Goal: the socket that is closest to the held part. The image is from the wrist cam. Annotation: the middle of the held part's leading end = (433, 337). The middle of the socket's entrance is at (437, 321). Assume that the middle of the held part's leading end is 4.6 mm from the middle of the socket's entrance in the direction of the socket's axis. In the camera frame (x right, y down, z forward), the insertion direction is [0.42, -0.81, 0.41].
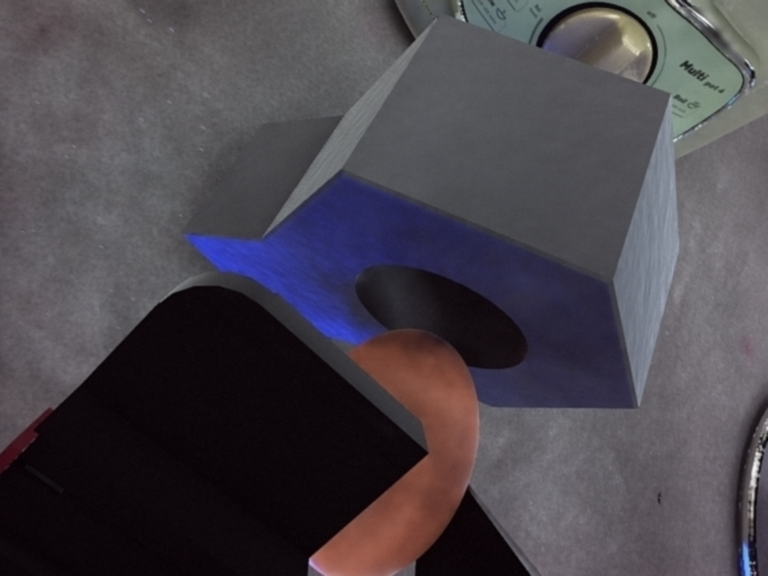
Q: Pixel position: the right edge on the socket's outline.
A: (523, 361)

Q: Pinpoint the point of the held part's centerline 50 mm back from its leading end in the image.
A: (347, 525)

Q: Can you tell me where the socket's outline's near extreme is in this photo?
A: (455, 281)

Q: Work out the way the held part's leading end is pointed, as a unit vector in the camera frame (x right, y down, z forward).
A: [0.43, -0.83, 0.35]

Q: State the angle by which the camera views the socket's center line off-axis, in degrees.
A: 66°

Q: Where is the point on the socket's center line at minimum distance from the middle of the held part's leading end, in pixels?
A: (430, 336)

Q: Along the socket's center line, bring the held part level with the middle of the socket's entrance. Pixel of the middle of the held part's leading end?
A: (440, 322)

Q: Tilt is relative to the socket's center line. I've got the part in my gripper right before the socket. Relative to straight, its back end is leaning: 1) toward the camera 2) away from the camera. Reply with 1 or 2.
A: 2

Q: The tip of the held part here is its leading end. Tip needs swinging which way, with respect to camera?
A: Away from the camera.

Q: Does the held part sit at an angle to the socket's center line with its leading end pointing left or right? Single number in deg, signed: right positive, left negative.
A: 0
